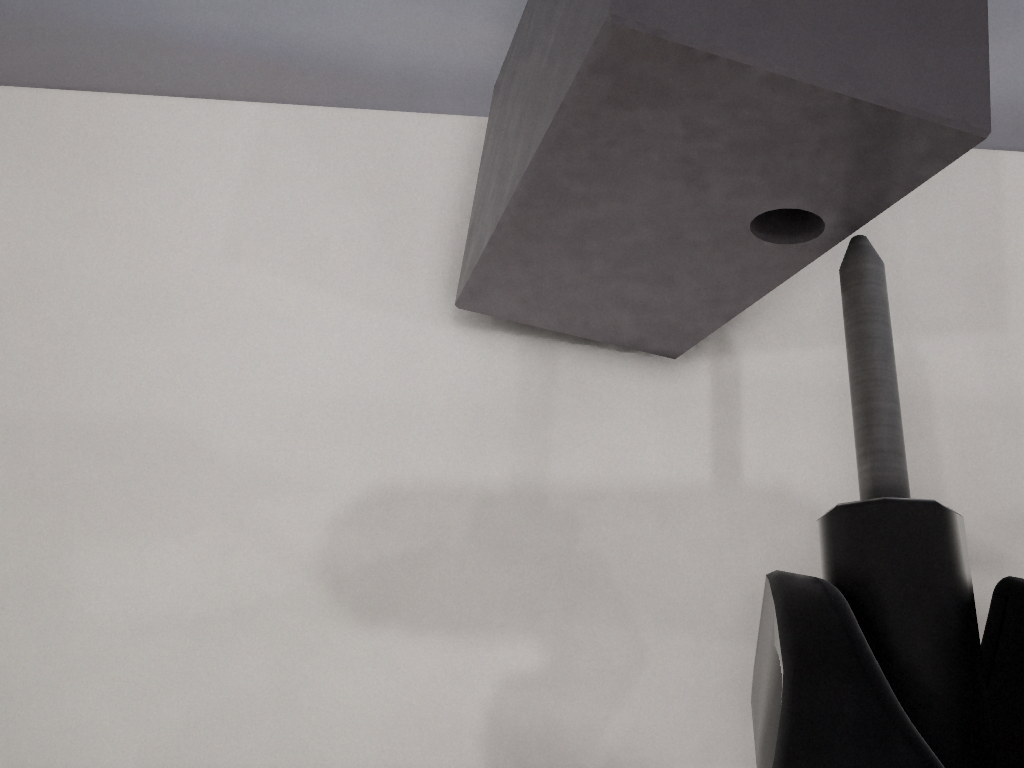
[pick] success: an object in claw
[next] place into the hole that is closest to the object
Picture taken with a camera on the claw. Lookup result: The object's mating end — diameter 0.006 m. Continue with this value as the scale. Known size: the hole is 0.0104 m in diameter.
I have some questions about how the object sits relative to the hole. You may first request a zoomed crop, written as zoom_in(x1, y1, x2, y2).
zoom_in(660, 80, 1010, 430)
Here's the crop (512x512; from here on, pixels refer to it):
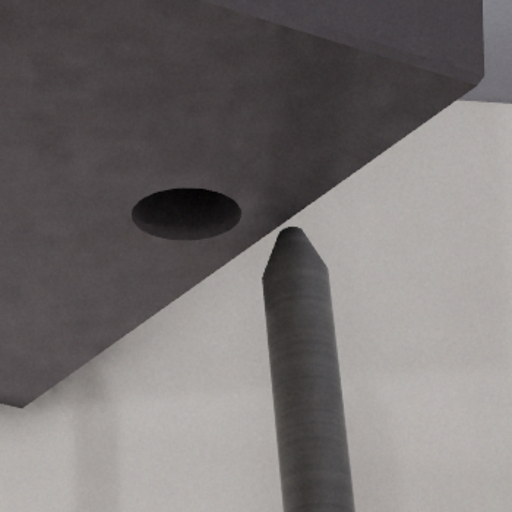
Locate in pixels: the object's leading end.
(290, 230)
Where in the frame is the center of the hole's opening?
(185, 215)
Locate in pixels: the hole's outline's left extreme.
(131, 216)
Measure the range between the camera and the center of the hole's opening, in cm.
13.6 cm
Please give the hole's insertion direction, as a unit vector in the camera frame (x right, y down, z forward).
[0.14, -0.94, 0.31]
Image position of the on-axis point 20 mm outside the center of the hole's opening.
(175, 403)
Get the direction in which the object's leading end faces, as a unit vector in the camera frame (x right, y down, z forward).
[0.05, -0.93, 0.37]
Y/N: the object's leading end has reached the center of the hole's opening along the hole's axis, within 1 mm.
yes
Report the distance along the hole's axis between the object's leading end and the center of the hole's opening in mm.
0.4 mm
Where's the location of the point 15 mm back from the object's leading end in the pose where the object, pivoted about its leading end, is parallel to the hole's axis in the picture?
(286, 371)
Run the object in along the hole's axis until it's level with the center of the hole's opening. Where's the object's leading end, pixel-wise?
(290, 226)
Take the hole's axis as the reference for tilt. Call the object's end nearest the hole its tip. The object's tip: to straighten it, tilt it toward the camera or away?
Toward, by 2°.
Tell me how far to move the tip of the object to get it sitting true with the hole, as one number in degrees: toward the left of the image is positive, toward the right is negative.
-6°
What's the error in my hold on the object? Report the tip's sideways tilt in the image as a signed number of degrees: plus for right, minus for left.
-6°
